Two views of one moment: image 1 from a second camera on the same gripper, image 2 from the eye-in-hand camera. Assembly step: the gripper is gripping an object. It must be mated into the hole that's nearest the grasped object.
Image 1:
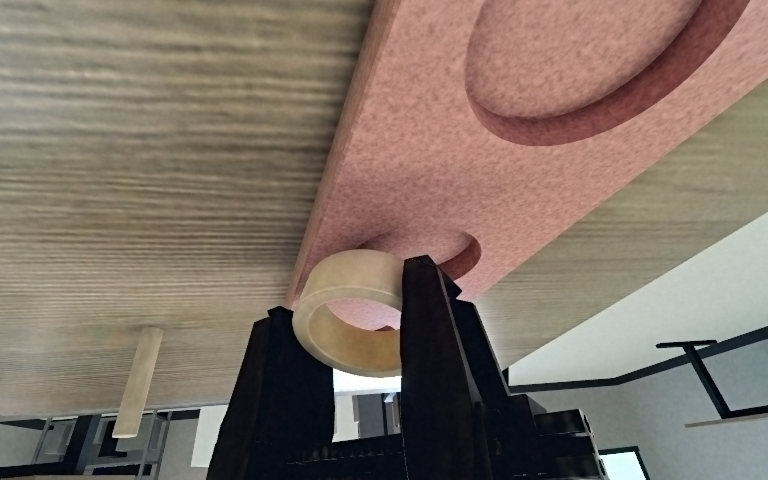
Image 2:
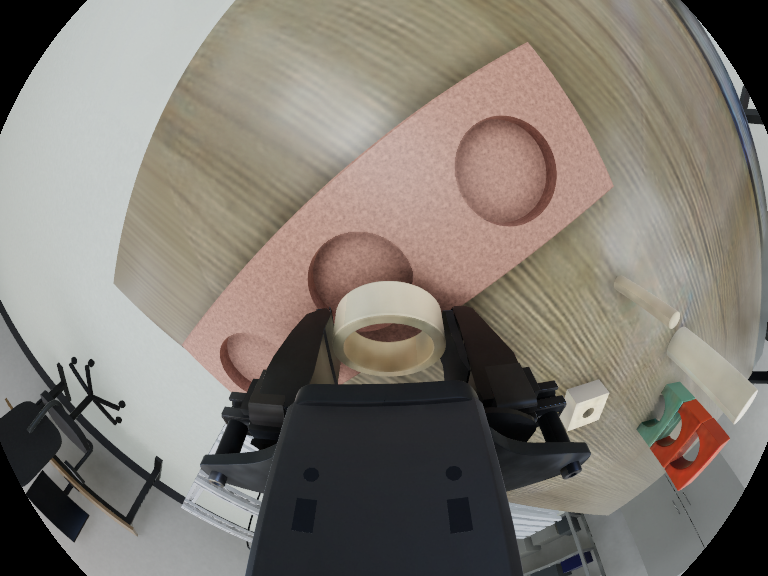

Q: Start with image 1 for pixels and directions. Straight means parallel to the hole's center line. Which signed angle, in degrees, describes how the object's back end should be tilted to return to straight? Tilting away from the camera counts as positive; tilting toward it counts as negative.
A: +19.8°

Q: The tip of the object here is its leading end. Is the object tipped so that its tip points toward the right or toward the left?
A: Its tip points toward the right.

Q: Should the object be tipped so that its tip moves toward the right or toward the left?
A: Its tip should move toward the left.

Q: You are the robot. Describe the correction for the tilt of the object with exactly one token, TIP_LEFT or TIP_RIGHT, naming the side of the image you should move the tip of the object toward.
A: TIP_LEFT

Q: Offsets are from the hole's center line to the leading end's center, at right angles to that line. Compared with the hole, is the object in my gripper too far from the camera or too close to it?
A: It's too close to the camera.

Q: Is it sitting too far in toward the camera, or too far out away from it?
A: Too far in toward the camera

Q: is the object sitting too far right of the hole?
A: no

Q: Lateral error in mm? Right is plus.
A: -14.6 mm

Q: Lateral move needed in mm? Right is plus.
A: 14.6 mm
